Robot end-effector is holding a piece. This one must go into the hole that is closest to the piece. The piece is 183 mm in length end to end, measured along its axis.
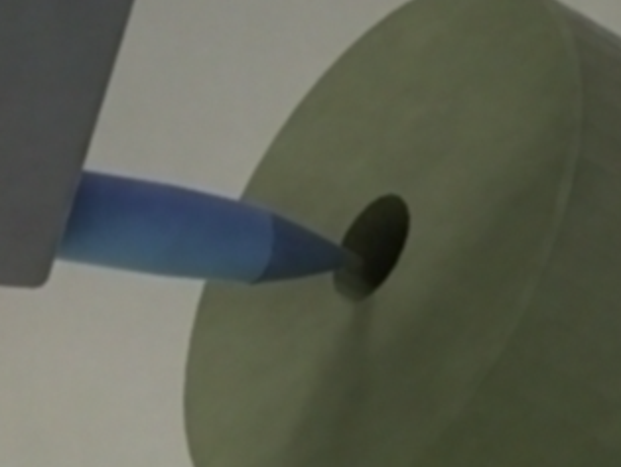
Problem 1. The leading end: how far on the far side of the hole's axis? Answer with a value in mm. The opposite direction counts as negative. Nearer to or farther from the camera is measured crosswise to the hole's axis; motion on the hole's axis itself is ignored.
-2.3
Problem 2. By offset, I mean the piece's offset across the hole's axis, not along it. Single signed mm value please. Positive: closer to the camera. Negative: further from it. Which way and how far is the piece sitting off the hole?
2.3
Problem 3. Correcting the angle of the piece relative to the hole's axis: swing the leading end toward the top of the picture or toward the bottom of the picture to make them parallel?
down
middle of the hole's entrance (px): (371, 248)
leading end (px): (362, 261)
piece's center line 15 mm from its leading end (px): (185, 234)
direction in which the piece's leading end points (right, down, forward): [0.88, 0.12, 0.46]
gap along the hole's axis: 1.4 mm
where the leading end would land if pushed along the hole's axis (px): (376, 269)
